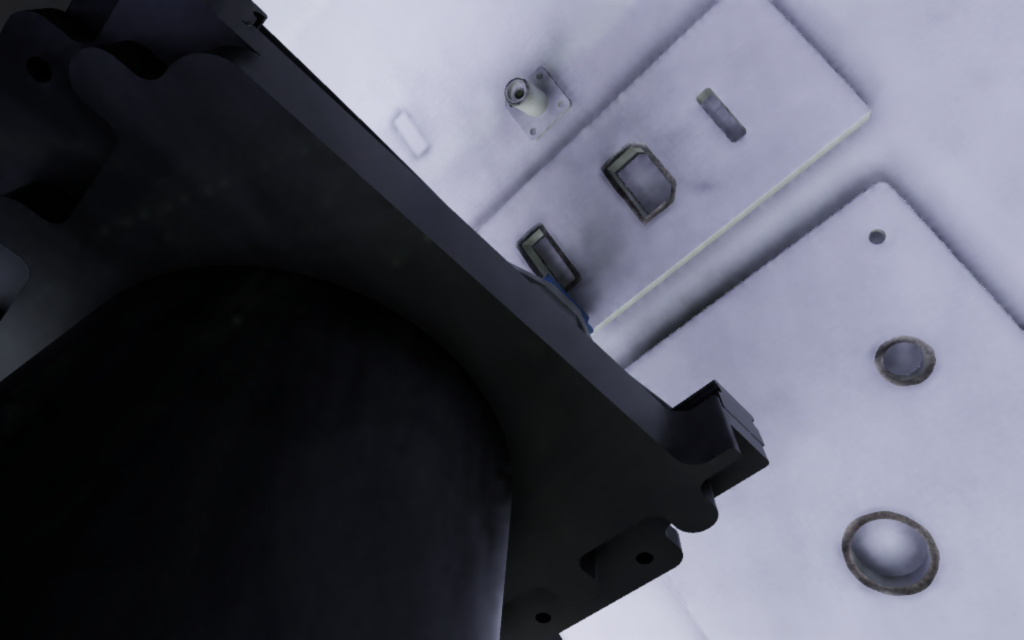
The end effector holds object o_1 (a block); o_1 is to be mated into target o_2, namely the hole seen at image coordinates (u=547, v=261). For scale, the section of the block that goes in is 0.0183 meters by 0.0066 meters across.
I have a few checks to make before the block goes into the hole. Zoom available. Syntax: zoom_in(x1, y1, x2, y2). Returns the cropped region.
zoom_in(450, 200, 670, 420)
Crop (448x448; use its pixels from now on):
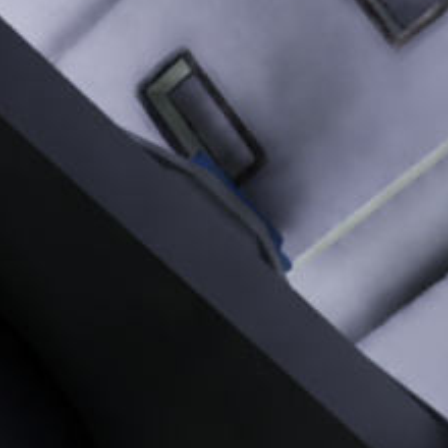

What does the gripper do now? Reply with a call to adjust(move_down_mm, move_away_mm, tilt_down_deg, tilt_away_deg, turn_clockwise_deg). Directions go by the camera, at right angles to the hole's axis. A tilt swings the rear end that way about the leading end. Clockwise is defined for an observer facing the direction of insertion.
adjust(-12.4, 6.9, -18, 15, 0)
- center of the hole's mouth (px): (198, 124)
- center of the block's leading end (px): (226, 207)
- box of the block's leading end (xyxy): [168, 148, 283, 265]
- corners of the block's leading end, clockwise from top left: (168, 176), (201, 148), (283, 238), (250, 265)
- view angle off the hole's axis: 23.2°
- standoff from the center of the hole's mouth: 5.1 mm
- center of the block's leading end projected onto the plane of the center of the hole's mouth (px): (238, 206)
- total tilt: 23.2°
